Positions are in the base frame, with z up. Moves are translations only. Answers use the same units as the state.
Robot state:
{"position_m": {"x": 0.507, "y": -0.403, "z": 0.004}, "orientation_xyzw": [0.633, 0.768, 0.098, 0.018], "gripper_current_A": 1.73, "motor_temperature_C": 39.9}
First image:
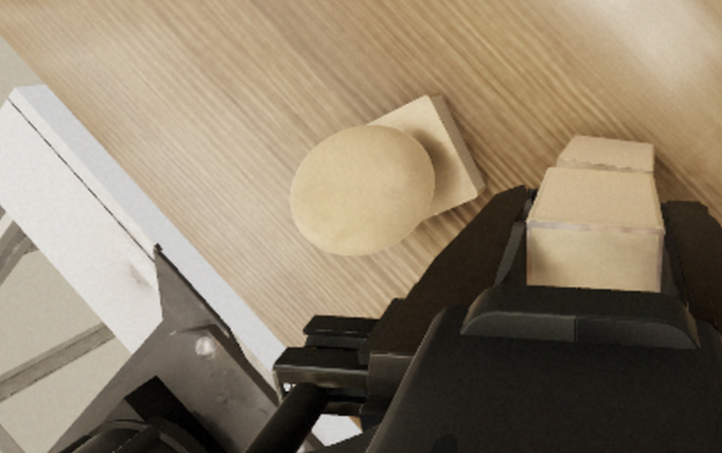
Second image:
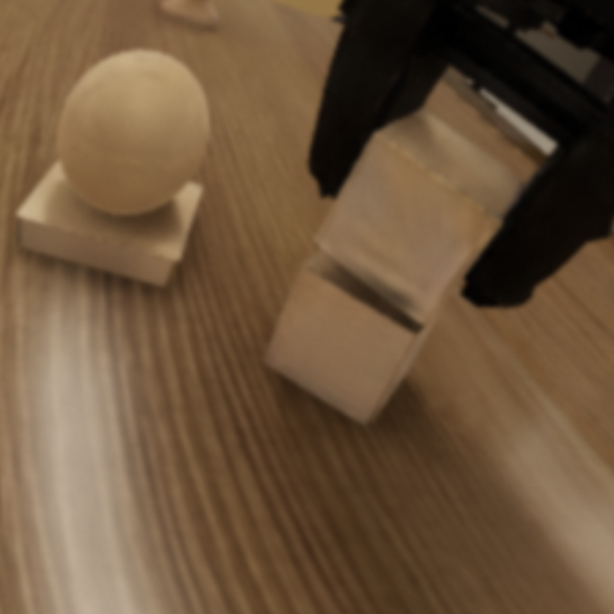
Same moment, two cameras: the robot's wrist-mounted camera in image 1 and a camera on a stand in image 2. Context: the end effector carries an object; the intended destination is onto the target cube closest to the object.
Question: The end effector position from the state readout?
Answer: {"x": 0.507, "y": -0.403, "z": 0.004}
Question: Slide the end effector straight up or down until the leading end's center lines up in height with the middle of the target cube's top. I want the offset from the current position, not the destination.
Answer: {"x": 0.000, "y": 0.000, "z": -0.005}
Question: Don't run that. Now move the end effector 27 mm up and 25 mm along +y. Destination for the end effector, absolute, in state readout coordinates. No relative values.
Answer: {"x": 0.507, "y": -0.378, "z": 0.031}
